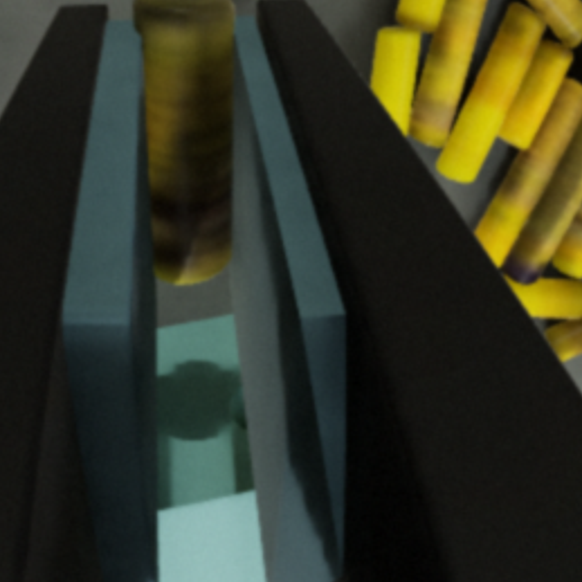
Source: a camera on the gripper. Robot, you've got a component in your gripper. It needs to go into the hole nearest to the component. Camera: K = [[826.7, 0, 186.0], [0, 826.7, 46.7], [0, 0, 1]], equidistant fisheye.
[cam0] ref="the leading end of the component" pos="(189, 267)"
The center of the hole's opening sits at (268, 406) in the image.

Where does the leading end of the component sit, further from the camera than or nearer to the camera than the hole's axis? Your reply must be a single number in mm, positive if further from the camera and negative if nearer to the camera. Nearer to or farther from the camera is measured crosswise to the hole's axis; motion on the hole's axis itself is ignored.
-8.0

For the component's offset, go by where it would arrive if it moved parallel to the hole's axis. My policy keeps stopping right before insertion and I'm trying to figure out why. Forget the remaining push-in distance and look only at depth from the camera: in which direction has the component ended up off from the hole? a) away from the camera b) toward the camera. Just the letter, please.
b

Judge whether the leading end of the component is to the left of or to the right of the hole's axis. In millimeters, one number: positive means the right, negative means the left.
-8.2

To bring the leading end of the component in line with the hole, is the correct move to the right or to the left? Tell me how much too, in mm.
8.2 mm right

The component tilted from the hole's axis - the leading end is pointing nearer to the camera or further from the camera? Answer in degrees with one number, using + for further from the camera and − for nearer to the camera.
-1.0

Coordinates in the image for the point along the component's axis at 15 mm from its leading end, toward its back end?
(187, 128)

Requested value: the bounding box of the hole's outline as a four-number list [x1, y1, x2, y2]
[228, 378, 307, 435]

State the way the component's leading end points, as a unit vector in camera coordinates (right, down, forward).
[0.01, 0.92, 0.38]

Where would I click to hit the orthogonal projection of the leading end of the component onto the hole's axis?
(271, 216)

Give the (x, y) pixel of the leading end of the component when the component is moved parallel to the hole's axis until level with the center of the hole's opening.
(200, 457)
